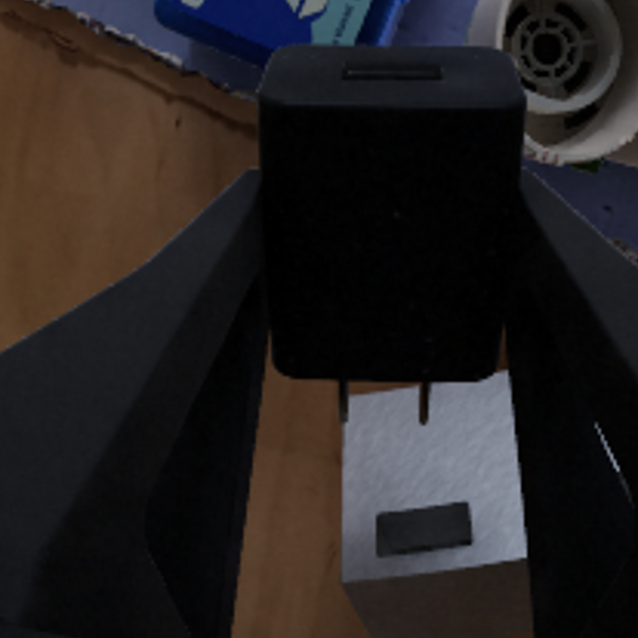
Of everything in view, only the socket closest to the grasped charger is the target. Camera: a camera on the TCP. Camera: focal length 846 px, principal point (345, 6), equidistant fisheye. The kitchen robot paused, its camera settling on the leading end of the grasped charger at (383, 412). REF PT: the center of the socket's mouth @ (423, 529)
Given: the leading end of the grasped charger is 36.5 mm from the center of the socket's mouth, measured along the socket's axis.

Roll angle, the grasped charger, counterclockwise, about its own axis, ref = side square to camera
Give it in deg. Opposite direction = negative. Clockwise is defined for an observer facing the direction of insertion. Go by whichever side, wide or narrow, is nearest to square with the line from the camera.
0
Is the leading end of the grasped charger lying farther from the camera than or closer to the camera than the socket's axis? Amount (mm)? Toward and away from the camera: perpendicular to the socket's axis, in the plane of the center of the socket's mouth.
Farther, 1.7 mm
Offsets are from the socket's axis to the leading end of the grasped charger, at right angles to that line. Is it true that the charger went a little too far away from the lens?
Yes
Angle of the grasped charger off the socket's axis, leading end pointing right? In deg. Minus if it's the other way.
-14
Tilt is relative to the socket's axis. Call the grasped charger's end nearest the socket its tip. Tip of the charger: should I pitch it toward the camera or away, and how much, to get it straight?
Away, 3°
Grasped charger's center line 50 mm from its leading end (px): (390, 138)
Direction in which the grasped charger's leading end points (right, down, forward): [0.00, 0.95, 0.31]
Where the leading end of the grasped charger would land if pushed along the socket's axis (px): (421, 522)
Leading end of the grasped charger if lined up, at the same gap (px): (385, 420)
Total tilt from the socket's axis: 14°
